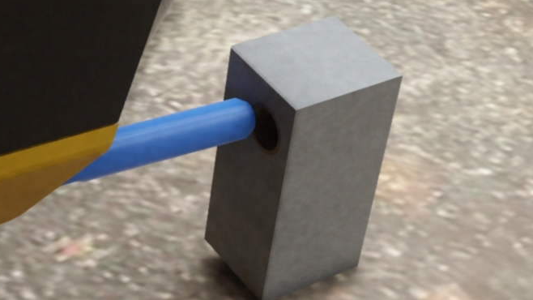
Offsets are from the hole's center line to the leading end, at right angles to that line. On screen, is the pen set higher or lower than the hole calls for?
higher
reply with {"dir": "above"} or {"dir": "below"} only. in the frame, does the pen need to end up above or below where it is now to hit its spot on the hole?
{"dir": "below"}
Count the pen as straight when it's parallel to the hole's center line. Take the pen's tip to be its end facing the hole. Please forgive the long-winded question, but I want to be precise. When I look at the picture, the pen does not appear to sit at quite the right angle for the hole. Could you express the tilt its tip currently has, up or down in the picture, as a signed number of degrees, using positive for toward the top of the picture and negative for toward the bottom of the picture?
-2.7°
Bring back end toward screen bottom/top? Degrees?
Toward screen bottom, 2.7°
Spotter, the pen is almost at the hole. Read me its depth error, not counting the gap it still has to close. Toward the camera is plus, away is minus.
-1.9 mm
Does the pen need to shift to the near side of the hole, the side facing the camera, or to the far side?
near
